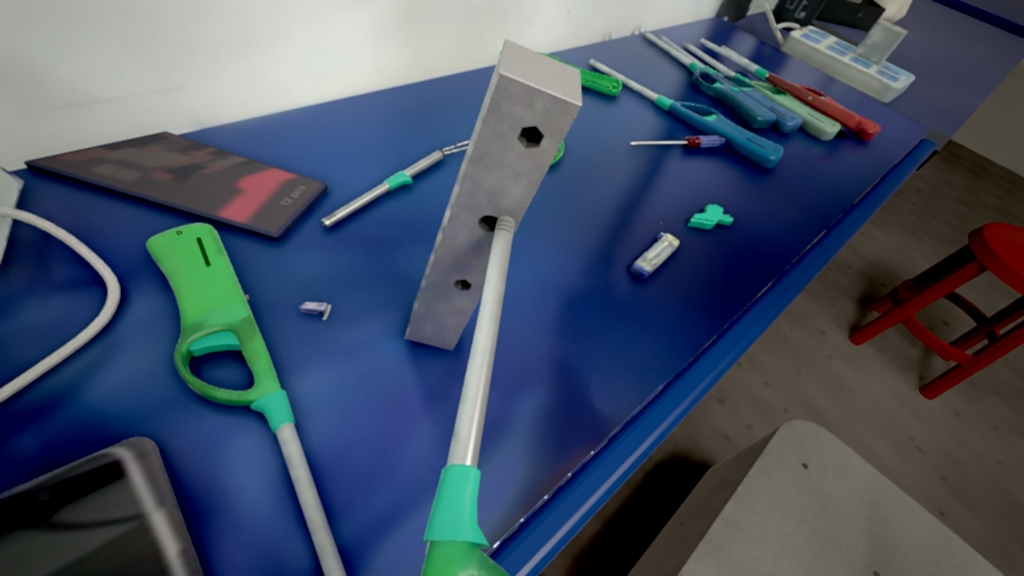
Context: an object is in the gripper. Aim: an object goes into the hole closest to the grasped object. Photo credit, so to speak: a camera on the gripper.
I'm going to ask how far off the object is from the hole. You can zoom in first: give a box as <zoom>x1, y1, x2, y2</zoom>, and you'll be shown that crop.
<zoom>460, 190, 560, 290</zoom>
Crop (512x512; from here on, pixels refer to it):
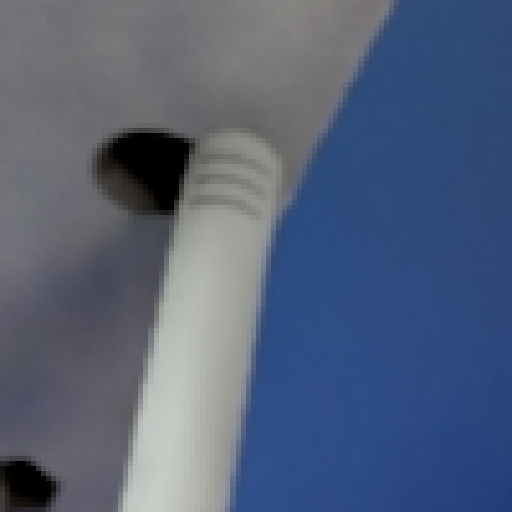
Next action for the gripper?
Move the object 6.7 mm left and 6.1 mm farther from the camera. Then slide it straight in.
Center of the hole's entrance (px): (158, 173)
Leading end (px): (237, 154)
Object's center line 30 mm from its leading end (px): (202, 414)
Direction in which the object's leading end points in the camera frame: [0.09, -0.78, 0.62]
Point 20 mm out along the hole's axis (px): (135, 333)
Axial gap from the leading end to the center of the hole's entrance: 2.9 mm
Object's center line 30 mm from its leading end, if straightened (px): (208, 409)
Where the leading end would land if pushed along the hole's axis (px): (240, 132)
